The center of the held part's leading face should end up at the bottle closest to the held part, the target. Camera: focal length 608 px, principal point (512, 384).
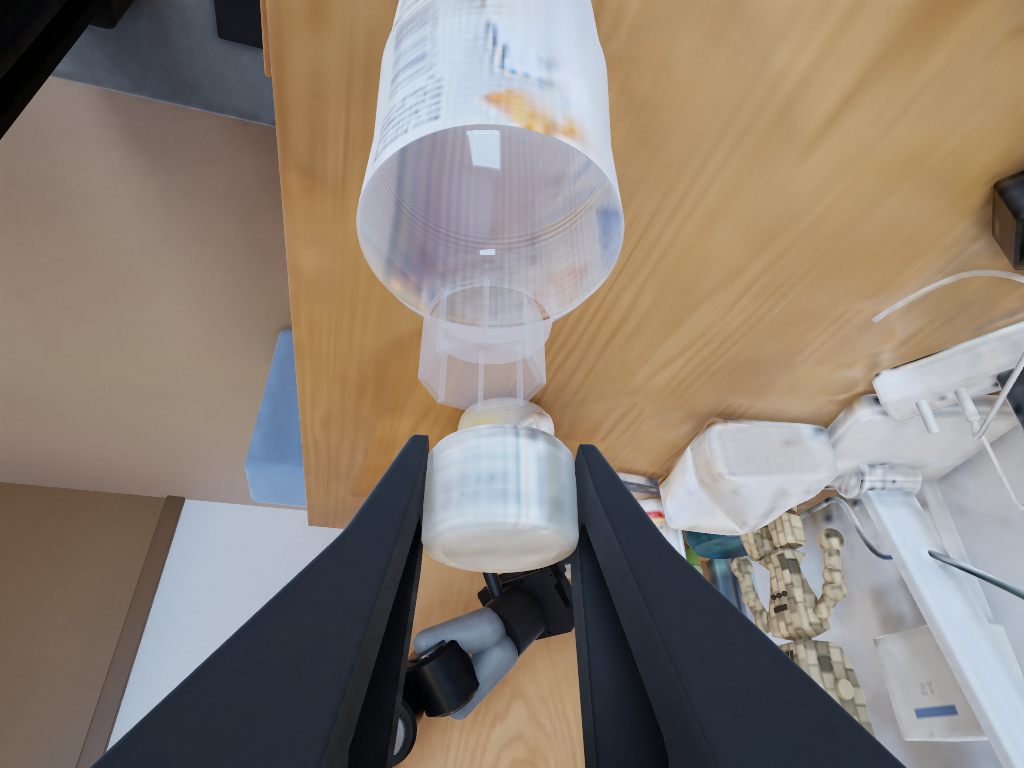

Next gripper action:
Move the held part 3.7 mm to the left and 13.7 mm toward the viewer. Then guide it straight on.
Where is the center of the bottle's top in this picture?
(482, 381)
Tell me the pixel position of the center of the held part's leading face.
(500, 456)
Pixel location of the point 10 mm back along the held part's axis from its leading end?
(500, 502)
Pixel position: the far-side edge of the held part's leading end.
(498, 485)
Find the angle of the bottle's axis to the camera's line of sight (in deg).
56.0°
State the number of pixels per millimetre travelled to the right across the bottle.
5.3
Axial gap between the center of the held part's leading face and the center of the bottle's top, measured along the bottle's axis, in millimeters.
8.8 mm
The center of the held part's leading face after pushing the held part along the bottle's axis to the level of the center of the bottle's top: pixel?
(500, 418)
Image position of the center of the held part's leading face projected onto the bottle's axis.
(481, 421)
